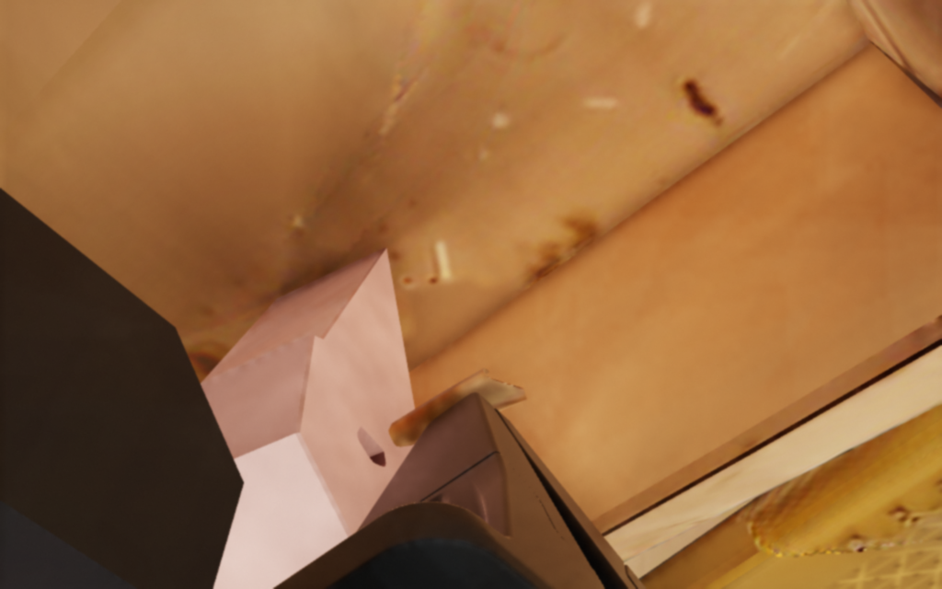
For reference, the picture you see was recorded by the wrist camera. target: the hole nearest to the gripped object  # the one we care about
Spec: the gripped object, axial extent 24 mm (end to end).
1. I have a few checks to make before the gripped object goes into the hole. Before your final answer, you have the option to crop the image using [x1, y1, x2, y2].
[270, 290, 550, 570]
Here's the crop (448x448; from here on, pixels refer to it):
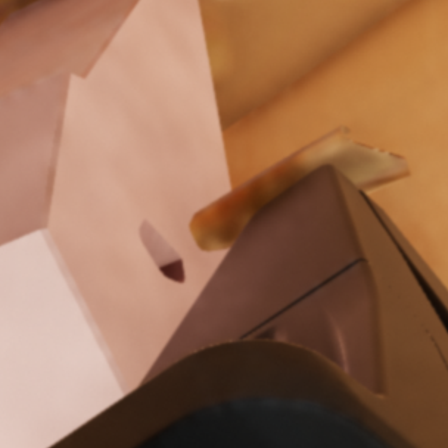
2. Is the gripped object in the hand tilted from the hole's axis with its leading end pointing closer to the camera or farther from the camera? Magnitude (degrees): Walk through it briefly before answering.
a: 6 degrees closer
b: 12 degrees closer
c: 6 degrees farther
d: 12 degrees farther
If it were straight, the gripped object would be seen about 65° from end-on
It's seen about 71° from end-on
Its back end leans 71 - 65 = 6° farther from the camera, so its leading end points closer to the camera
Answer: a
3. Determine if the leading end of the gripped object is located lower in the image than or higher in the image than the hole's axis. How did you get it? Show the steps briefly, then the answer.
Leading end at [194, 234], hole at [162, 254]
Gap along the axis ≈ 4.4 mm
Pushed straight in, it lands at [159, 248]
Its miss has a component of 7.1 px up in the image
Scale that way ≈ 9.5 px/mm
Offset = 7.1 / 9.5 = 0.7 mm
Answer: higher
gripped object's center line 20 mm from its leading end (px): [366, 162]
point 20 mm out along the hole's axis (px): [327, 188]
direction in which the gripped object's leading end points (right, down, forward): [-0.90, 0.40, 0.20]
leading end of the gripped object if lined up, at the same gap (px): [197, 240]
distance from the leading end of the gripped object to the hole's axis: 0.8 mm
